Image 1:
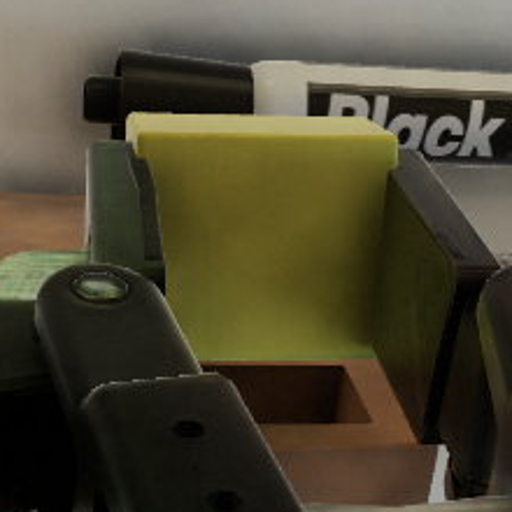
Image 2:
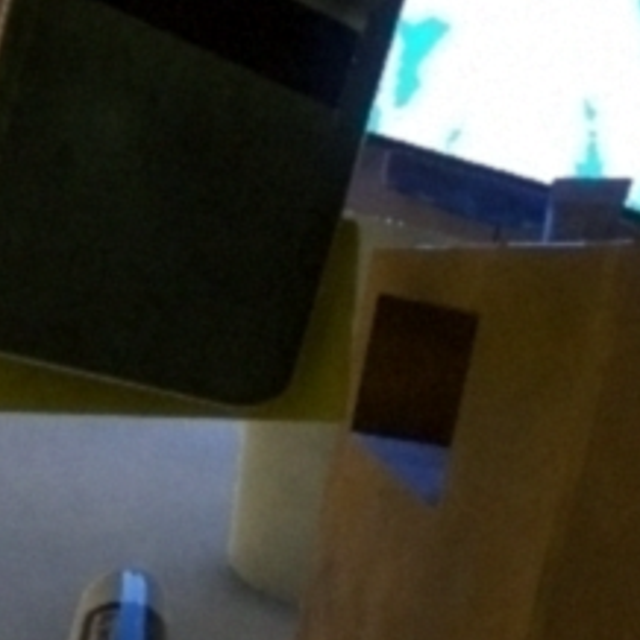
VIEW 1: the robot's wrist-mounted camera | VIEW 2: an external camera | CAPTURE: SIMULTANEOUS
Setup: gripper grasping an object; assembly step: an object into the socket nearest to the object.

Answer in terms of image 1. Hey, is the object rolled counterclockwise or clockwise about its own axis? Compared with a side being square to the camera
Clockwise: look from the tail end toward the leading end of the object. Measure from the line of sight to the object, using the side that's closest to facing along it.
counterclockwise
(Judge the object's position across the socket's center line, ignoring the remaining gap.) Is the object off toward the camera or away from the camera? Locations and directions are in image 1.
toward the camera
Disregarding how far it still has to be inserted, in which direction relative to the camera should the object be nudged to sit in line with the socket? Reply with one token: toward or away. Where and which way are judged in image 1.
away
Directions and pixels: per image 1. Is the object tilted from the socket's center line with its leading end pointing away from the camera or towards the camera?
towards
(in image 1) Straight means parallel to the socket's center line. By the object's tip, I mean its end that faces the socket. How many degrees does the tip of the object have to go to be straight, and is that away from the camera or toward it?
7°, away from the camera
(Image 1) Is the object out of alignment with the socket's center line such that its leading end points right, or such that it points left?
right
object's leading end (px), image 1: (244,341)
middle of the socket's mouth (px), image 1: (237,393)
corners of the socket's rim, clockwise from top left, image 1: (108,361), (343,365), (373,423), (117,422)
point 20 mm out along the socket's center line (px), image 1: (254,256)
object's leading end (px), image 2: (315,310)
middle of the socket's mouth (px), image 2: (402,383)
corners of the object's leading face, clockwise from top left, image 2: (291,228), (364,220), (348,425), (283,368)
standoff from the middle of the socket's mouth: 1.04 cm
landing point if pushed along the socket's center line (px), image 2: (416,332)
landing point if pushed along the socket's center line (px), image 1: (235,412)
